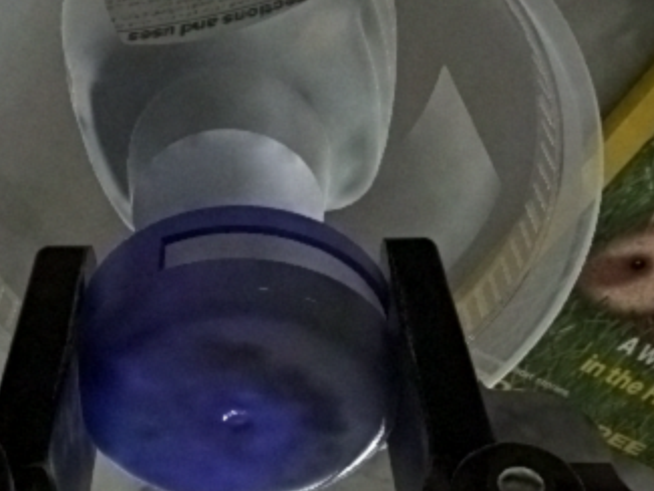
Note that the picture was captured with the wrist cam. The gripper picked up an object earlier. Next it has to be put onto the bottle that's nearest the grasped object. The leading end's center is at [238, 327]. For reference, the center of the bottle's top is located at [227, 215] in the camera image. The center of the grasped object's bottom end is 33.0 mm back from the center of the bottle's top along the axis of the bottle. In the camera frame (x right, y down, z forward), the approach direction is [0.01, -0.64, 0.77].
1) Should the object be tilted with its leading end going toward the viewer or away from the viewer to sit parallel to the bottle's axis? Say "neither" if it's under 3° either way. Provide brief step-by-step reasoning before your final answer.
Leading end at [238, 327]
10 mm back along its center line: [238, 385]
If it were straight, that would be at [238, 379]
The difference has a component of 6.0 px away from the viewer
At about 6.07 px/mm, that's 6.0 / 6.07 = 1.0 mm
Its tail end leans asin(1.0 / 10) = 6° that way, so its leading end points toward the viewer
Answer: away

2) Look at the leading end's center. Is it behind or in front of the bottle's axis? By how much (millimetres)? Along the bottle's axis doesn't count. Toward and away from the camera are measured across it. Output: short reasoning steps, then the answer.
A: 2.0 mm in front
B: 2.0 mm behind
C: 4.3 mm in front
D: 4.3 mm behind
Leading end at [238, 327], bottle at [227, 215]
Gap along the axis ≈ 33.0 mm
Pushed straight on, it lands at [239, 192]
Its miss has a component of 23.3 px toward the viewer
Scale that way ≈ 5.46 px/mm
Offset = 23.3 / 5.46 = 4.3 mm
Answer: C

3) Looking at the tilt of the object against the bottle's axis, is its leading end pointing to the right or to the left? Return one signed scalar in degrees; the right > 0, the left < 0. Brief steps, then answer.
Leading end at [238, 327]
10 mm back along its center line: [238, 385]
If it were straight, that would be at [238, 379]
The difference has a component of 0.3 px to the right
At about 8.24 px/mm, that's 0.3 / 8.24 = 0.0 mm
Its tail end leans asin(0.0 / 10) = 0° that way
Answer: 0

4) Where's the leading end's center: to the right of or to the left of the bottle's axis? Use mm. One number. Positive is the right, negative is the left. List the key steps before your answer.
Leading end at [238, 327], bottle at [227, 215]
Gap along the axis ≈ 33.0 mm
Pushed straight on, it lands at [239, 192]
Its miss has a component of 11.9 px to the right
Scale that way ≈ 6.38 px/mm
Offset = 11.9 / 6.38 = 1.9 mm
Answer: 1.9

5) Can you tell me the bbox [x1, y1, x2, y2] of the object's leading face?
[82, 203, 394, 425]

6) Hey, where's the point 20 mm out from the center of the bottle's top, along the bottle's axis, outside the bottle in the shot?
[225, 292]

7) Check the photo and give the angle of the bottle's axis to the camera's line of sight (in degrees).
33
